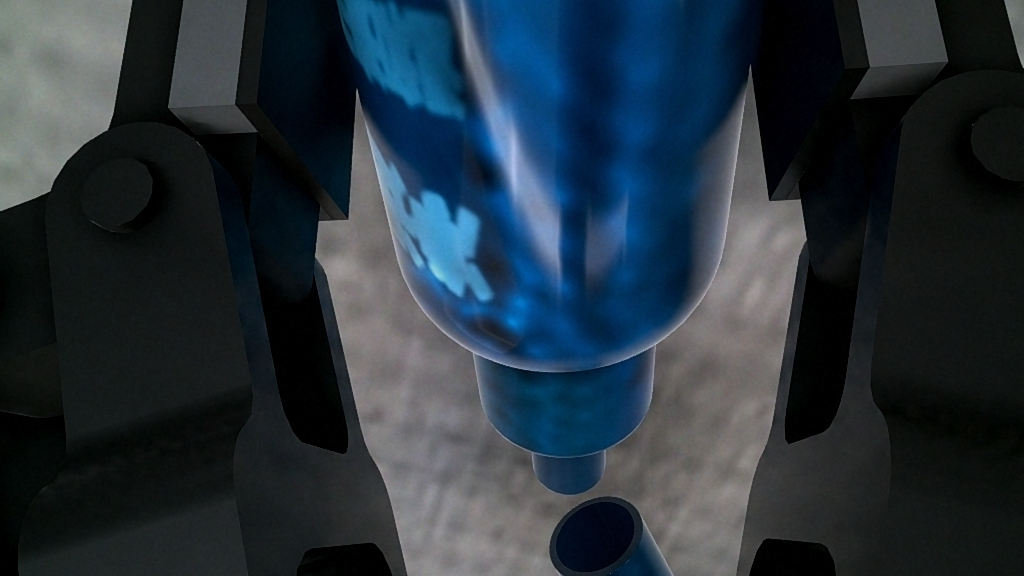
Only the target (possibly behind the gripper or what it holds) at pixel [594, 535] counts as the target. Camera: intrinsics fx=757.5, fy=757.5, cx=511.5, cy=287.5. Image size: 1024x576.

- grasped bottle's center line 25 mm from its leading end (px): (564, 369)

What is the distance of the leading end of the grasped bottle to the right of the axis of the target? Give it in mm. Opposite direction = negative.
2
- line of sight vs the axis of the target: 45°
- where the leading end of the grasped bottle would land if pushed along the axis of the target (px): (603, 524)
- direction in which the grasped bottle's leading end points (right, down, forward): [0.08, 0.74, 0.67]

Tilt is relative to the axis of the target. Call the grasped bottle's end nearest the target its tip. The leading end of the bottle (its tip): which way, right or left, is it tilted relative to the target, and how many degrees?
Left, 15°

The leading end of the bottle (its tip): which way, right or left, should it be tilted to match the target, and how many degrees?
Right, 15°
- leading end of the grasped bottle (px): (569, 466)

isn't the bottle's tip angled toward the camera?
no

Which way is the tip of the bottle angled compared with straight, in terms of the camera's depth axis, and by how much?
Away from the camera, 19°
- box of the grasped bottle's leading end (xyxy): [533, 436, 605, 497]
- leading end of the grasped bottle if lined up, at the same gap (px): (559, 477)

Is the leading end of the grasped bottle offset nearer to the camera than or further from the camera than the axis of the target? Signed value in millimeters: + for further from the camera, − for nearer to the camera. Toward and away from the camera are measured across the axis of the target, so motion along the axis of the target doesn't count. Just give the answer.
1

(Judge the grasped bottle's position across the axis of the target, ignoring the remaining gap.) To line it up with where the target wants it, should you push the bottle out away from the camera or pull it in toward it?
Pull in
